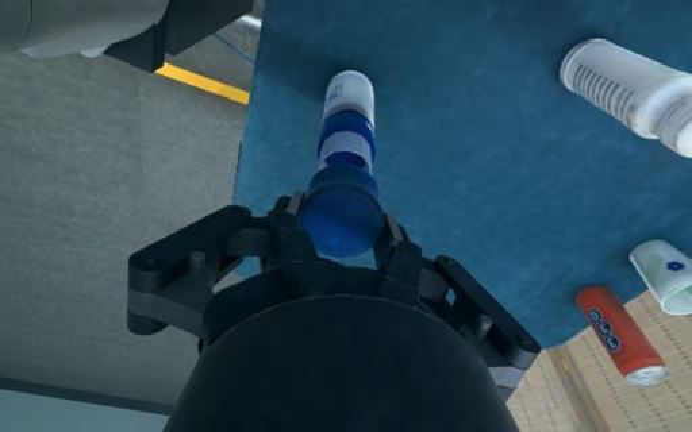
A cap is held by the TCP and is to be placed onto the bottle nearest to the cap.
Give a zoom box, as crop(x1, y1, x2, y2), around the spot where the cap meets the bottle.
crop(270, 100, 420, 250)
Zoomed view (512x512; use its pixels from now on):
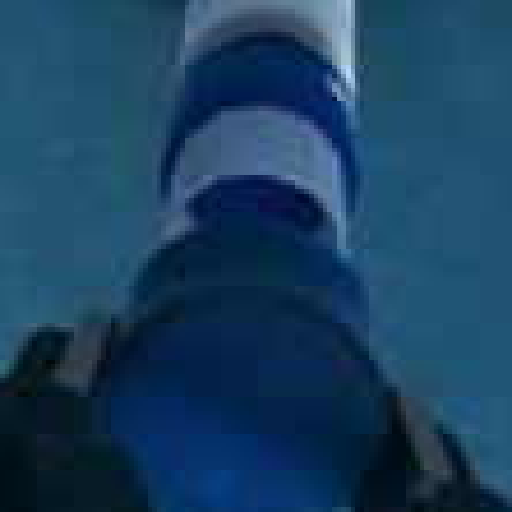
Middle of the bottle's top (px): (254, 250)
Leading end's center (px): (248, 332)
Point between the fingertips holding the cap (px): (238, 409)
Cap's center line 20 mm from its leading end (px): (244, 390)
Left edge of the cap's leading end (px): (123, 324)
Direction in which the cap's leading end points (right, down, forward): [0.03, -0.54, 0.84]
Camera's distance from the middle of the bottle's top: 23.9 cm
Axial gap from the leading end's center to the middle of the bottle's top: 33.7 mm
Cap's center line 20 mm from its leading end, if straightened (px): (243, 400)
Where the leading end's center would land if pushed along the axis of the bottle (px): (254, 238)
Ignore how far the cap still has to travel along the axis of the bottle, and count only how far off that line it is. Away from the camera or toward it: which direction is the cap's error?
Toward the camera.
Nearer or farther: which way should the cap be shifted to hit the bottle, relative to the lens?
Farther
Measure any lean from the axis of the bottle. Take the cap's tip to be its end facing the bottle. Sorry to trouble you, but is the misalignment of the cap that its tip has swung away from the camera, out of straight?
Yes
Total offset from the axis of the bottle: 3.1 mm
